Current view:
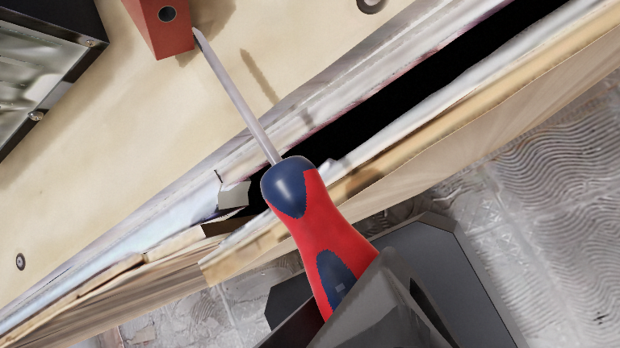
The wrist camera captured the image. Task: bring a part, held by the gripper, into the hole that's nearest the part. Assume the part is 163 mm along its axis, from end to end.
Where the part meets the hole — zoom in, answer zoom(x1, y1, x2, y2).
zoom(130, 0, 240, 110)
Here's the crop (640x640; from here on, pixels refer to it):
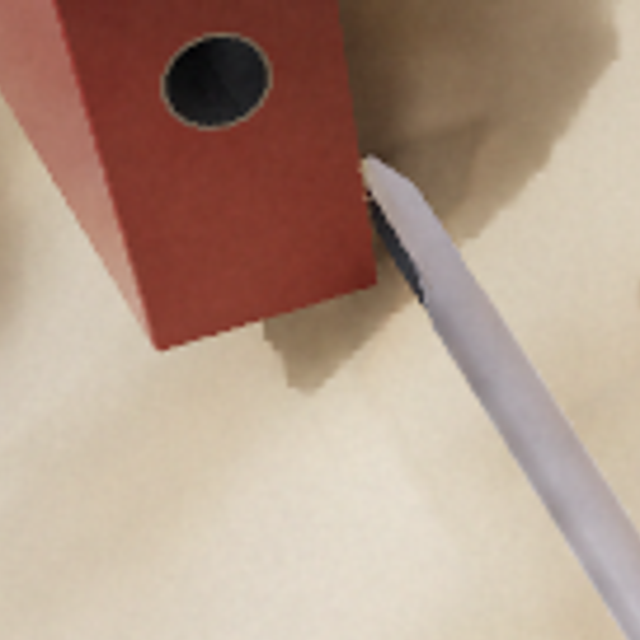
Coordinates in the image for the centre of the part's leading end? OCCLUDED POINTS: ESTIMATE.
[366, 161]
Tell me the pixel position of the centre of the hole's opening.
[217, 82]
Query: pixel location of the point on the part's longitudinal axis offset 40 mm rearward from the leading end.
[629, 580]
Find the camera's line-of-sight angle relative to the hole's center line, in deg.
44°
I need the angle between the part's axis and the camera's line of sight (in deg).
47°
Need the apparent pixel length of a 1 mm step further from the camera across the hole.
11.1
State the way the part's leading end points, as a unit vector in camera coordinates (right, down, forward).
[-0.53, -0.81, 0.25]
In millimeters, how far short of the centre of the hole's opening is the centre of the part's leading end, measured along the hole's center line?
16.6 mm
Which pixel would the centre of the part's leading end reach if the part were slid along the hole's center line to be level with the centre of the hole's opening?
[264, 6]
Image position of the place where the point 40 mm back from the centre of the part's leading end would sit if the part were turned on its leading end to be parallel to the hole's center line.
[637, 574]
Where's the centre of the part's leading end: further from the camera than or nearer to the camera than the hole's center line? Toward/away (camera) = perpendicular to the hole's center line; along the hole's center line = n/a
nearer
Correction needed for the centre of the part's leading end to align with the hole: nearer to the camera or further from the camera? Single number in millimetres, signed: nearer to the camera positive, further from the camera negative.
-3.8
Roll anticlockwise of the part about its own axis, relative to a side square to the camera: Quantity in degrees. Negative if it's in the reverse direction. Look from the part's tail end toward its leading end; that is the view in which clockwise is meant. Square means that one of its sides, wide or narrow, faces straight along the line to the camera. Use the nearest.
-22
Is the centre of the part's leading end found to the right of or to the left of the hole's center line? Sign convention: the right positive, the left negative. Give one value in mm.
6.0
